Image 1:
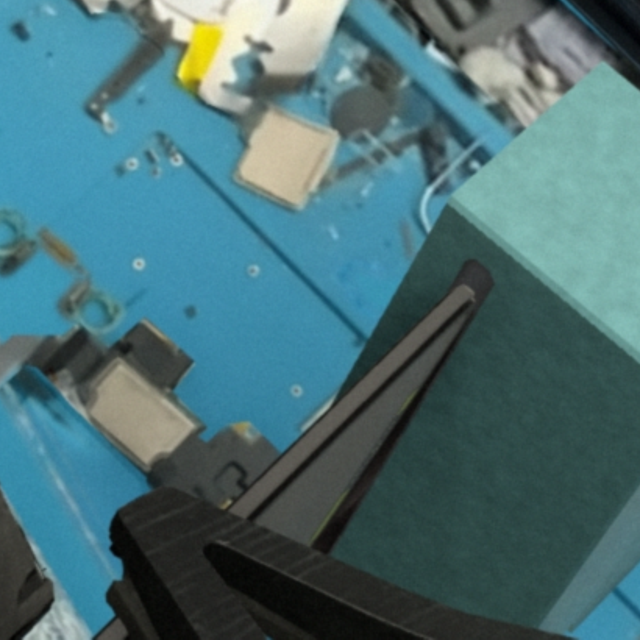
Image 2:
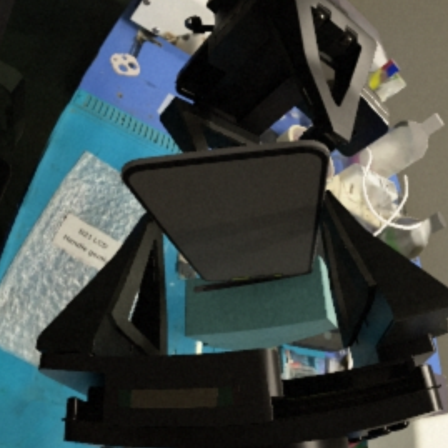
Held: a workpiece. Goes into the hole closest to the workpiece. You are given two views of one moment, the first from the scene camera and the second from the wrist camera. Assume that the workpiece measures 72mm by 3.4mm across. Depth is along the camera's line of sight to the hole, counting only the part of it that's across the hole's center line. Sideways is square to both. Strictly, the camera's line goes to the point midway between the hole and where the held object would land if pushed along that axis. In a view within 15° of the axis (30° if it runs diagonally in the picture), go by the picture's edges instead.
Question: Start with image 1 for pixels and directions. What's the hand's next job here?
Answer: Tilt the workpiece's tail end 15° away from the viewer, pivoting on its leading end. Move the workpiece 1 mm toward the bottom of the picture and 8 mm away from the viewer. Then guide it straight in.
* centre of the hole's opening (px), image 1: (377, 444)
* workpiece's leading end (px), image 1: (367, 445)
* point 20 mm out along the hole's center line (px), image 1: (296, 521)
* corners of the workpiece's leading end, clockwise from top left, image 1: (461, 285), (481, 300), (278, 595), (260, 580)
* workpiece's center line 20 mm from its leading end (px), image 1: (306, 507)
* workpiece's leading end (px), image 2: (257, 276)
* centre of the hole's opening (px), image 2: (250, 281)
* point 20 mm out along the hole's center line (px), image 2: (238, 272)
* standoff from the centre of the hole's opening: 8 mm
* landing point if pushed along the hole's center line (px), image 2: (261, 280)
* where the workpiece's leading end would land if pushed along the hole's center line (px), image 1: (398, 415)
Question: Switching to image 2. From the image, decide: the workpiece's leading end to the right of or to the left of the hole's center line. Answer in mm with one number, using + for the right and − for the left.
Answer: 8
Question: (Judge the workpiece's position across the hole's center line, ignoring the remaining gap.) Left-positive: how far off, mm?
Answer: -8 mm
